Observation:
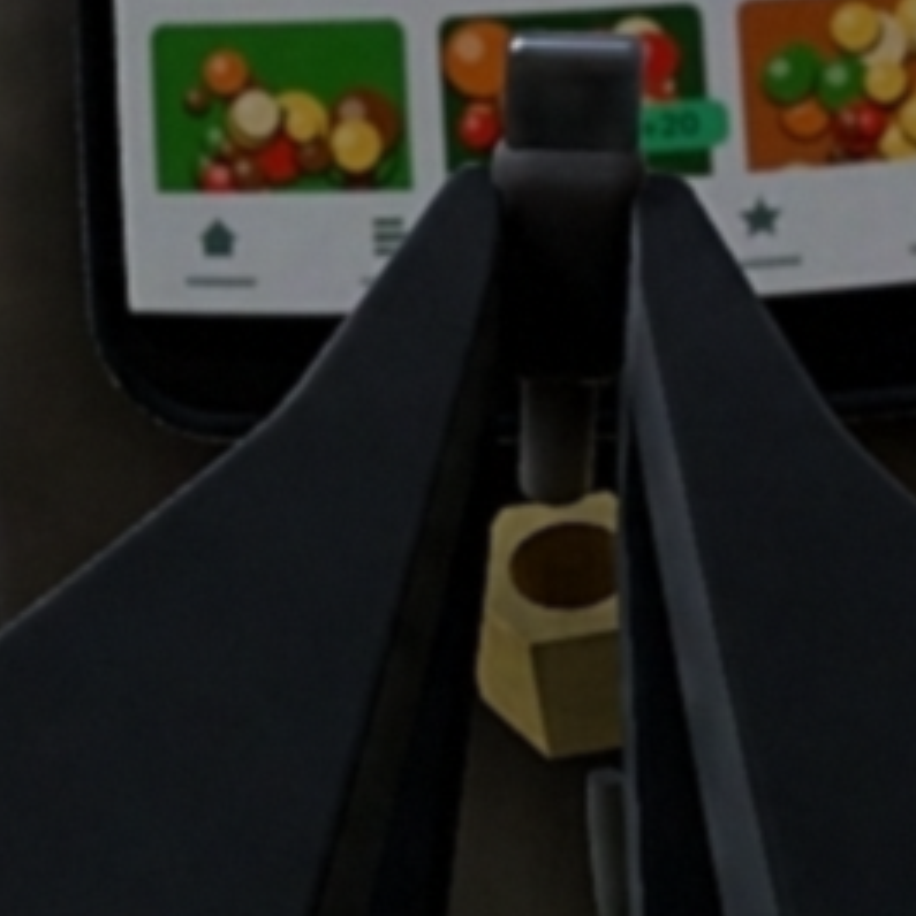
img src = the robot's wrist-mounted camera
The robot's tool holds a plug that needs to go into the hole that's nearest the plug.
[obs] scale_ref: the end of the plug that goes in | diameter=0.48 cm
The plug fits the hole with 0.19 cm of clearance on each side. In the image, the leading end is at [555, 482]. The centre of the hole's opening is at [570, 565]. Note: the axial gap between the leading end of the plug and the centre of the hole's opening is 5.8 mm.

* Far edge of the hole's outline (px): [564, 522]
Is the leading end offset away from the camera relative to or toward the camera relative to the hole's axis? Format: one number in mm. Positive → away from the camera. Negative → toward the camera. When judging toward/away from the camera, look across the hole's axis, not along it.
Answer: 3
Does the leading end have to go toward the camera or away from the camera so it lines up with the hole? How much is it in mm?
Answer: 3 mm toward
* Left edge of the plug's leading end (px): [520, 484]
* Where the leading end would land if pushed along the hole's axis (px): [563, 536]
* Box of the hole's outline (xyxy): [507, 521, 632, 610]
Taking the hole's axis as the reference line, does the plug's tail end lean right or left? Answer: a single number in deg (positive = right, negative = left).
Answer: 7
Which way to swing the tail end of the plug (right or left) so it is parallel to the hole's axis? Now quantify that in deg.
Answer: 7° left
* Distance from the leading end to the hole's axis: 3 mm
